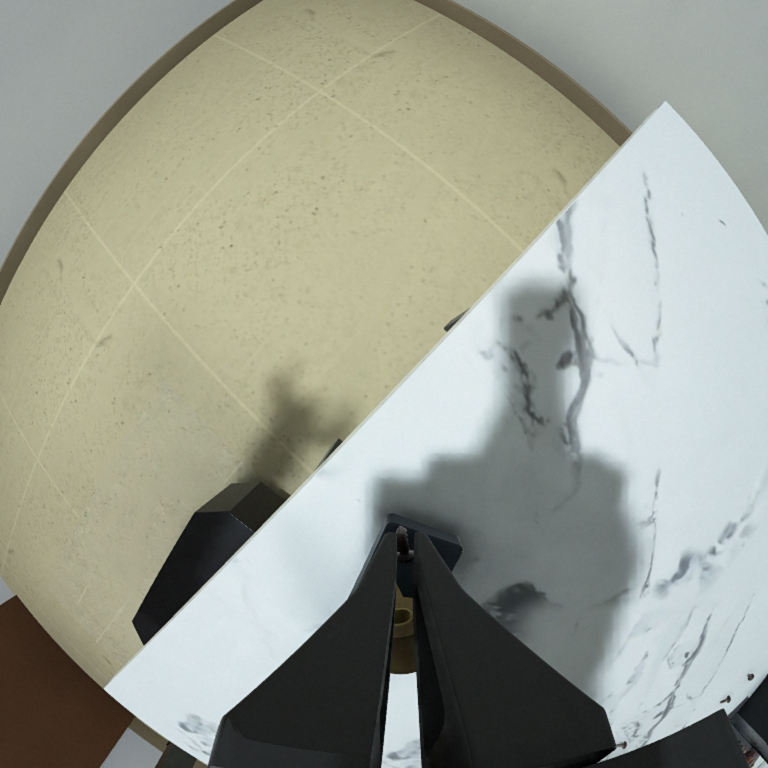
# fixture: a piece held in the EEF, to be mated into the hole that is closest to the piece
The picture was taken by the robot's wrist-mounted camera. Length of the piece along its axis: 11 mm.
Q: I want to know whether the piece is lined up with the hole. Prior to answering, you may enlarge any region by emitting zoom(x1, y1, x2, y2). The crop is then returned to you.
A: zoom(310, 470, 510, 670)
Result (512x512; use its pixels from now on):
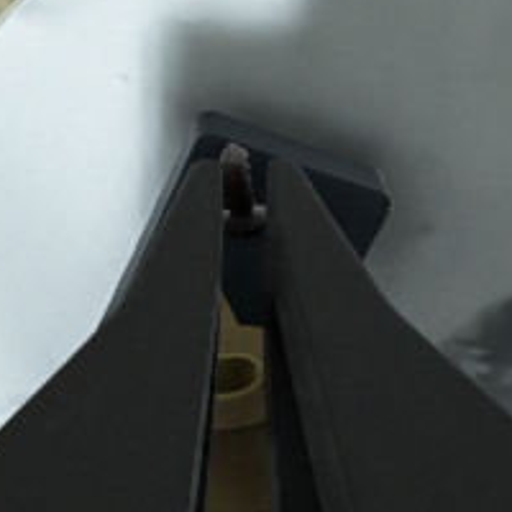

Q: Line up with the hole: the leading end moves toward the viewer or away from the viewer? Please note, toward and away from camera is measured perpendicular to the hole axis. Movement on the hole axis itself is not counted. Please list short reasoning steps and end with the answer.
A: Leading end at [245, 233], hole at [226, 374]
Gap along the axis ≈ 23.9 mm
Pushed straight in, it lands at [265, 388]
Its miss has a component of 19.8 px toward the viewer
Scale that way ≈ 4.7 px/mm
Offset = 19.8 / 4.7 = 4.2 mm
Answer: Away
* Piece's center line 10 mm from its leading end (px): [233, 155]
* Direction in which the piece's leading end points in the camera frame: [0.14, 0.99, -0.04]
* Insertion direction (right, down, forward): [0.13, 0.99, 0.06]
